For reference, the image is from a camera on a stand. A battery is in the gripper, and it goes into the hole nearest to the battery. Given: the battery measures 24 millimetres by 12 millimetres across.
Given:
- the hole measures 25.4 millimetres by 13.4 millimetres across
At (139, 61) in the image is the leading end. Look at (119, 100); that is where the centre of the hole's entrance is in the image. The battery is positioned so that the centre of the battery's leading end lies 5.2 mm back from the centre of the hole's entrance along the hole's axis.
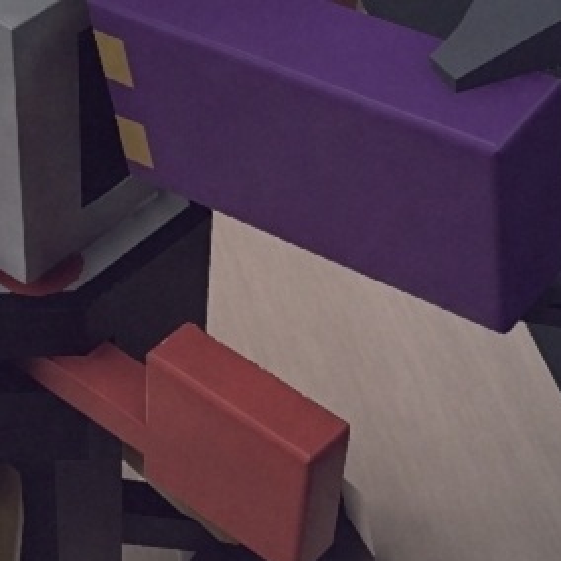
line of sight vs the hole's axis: 58 degrees
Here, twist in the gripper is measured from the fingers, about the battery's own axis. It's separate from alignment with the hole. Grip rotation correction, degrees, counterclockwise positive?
-8°
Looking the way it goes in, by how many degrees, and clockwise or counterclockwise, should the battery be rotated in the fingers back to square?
It should be rotated 8° clockwise back to square.
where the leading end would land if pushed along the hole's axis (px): (103, 40)
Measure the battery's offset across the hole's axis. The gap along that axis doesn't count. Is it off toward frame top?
Yes
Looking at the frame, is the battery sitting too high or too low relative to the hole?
Too high
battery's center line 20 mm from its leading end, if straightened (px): (286, 143)
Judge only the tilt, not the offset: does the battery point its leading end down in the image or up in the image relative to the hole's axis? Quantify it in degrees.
6 degrees down
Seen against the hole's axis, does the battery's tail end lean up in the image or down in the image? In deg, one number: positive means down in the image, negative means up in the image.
-6
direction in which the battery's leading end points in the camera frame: [-0.79, -0.38, 0.49]
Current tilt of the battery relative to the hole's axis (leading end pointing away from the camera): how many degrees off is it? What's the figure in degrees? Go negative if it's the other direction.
6
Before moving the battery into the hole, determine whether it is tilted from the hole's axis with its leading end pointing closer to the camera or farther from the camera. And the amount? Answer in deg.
6 degrees farther
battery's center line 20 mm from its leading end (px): (288, 118)
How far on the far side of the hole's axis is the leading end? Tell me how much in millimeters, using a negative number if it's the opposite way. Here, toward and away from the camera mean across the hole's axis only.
-8.6
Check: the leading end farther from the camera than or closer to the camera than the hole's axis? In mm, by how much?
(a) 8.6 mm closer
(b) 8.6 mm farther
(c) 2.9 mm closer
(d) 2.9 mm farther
a
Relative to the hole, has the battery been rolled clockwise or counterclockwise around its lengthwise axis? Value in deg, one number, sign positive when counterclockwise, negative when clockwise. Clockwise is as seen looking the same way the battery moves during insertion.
8
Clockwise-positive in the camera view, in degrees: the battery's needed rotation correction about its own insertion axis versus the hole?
8°
